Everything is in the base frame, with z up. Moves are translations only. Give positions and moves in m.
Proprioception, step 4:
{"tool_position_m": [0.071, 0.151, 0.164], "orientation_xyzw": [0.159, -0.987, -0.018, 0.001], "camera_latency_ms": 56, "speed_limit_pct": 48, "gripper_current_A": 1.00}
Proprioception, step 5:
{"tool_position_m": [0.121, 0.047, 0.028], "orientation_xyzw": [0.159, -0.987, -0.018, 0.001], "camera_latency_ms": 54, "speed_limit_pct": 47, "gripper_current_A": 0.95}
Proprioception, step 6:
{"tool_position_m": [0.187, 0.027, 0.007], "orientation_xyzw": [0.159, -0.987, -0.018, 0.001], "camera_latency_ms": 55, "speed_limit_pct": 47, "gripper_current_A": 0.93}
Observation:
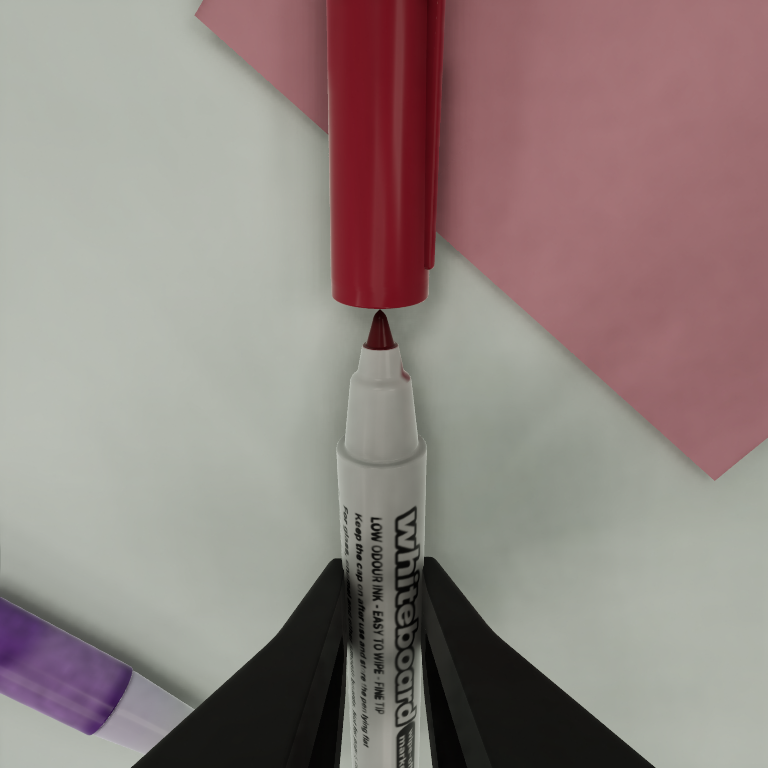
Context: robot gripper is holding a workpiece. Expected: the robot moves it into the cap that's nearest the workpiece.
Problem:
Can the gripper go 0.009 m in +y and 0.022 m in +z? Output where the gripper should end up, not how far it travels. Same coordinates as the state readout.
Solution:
[0.187, 0.036, 0.029]
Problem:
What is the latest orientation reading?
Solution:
[0.159, -0.987, -0.018, 0.001]
